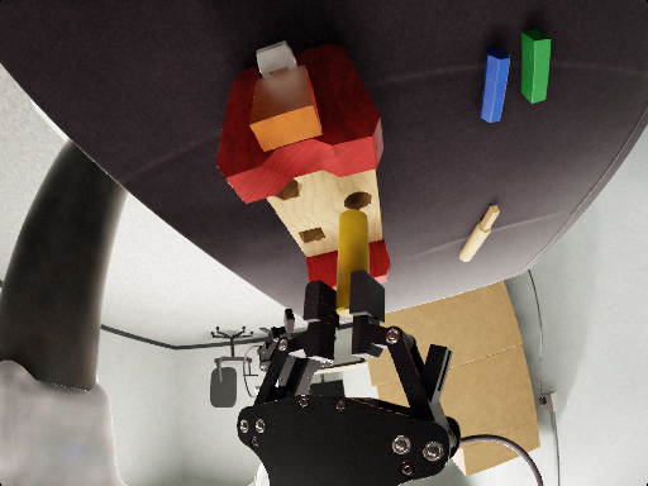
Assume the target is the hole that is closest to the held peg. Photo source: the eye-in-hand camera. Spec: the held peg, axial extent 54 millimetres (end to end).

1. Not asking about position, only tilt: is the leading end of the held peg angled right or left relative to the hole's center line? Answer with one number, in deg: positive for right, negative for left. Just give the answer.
10
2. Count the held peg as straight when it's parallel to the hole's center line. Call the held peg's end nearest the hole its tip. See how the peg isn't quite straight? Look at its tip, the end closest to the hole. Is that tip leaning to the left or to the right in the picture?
Right
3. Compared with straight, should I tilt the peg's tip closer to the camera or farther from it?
Closer to the camera.
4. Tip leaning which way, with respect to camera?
Away from the camera.
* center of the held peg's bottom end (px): x=353, y=216
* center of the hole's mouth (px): x=358, y=201
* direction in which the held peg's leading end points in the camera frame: [0.05, -0.86, 0.52]
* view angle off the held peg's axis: 53 degrees
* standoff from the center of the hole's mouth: 10.2 mm
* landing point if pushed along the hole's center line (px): x=349, y=202
